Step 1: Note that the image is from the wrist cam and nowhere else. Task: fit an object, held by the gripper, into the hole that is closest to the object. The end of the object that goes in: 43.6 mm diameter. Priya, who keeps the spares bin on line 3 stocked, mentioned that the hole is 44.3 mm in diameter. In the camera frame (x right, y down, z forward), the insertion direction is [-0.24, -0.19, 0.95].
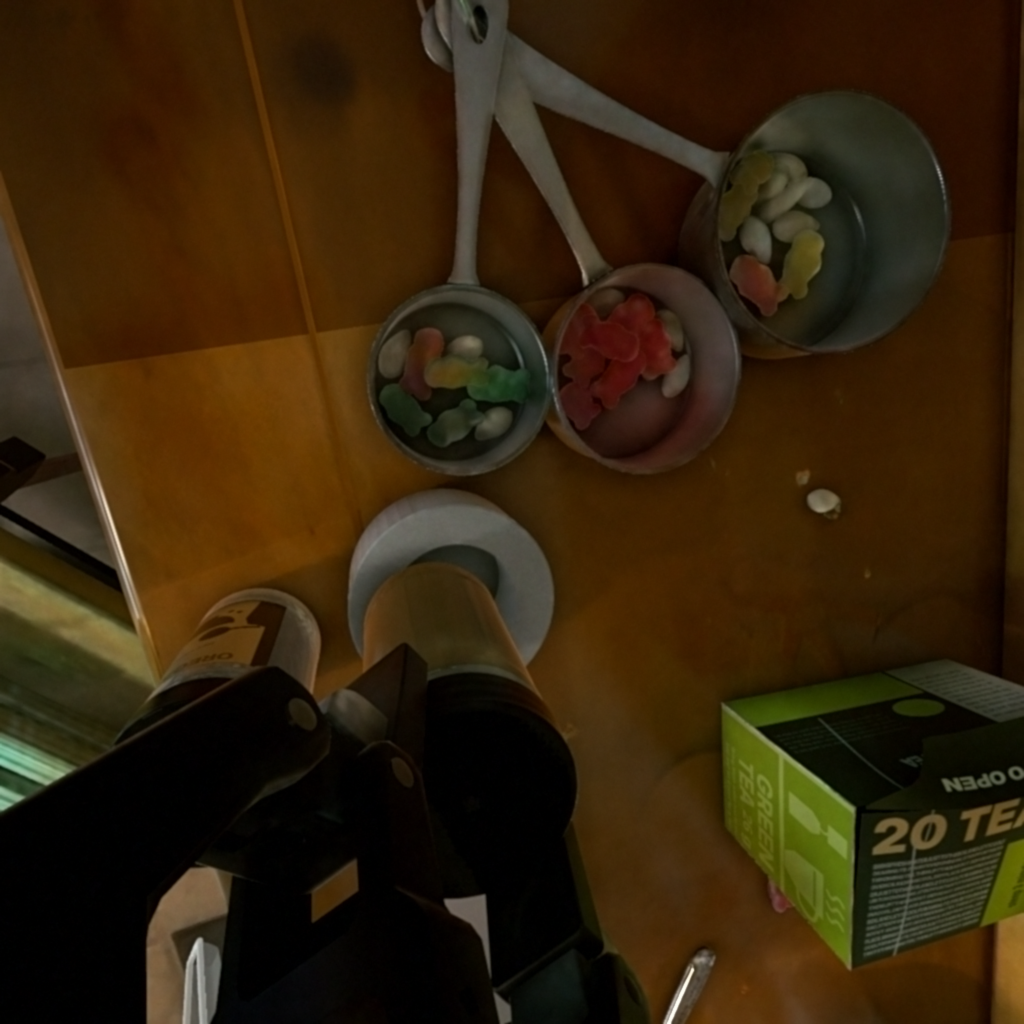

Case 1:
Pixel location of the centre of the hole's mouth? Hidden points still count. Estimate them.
[455, 606]

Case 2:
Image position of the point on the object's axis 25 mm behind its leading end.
[438, 656]

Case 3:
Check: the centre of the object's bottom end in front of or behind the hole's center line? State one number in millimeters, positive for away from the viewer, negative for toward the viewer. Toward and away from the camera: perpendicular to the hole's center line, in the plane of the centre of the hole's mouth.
0.3

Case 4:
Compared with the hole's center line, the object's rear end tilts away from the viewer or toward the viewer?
Away

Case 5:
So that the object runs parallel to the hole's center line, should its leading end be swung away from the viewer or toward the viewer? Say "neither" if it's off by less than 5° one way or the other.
neither

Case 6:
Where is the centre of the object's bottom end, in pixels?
[431, 622]

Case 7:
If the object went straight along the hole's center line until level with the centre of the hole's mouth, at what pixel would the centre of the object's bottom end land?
[429, 617]

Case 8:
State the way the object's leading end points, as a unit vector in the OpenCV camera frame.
[-0.21, -0.23, 0.95]

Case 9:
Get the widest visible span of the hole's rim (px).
130

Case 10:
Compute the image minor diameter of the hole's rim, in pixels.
120

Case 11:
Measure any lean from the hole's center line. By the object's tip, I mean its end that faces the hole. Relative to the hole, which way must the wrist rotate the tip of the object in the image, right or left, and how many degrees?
Left, 2 degrees

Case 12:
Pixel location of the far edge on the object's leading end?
[451, 676]

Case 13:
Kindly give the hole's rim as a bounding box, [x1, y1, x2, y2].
[390, 544, 517, 667]
